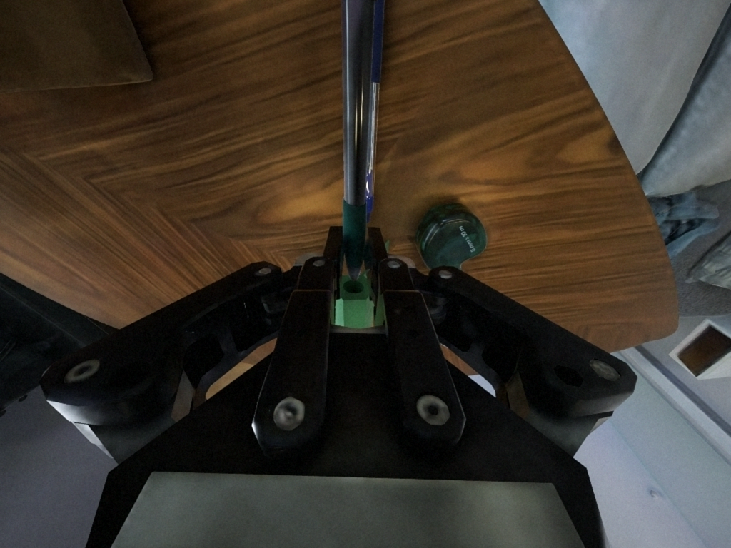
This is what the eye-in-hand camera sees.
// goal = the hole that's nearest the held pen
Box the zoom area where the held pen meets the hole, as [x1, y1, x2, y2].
[290, 210, 410, 330]
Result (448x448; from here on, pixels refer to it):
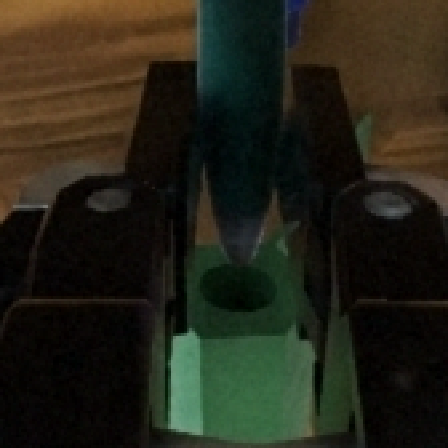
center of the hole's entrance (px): [238, 287]
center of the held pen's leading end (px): [238, 261]
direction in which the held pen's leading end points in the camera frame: [-0.05, 0.69, 0.72]
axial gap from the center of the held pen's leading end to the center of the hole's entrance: 10 mm
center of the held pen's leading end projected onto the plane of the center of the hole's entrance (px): [238, 306]

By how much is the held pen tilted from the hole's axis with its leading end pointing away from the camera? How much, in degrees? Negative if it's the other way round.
7

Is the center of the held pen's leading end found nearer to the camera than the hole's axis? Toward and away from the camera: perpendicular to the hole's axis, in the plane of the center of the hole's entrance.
yes

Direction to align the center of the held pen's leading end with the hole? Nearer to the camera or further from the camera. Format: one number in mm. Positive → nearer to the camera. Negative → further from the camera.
-5
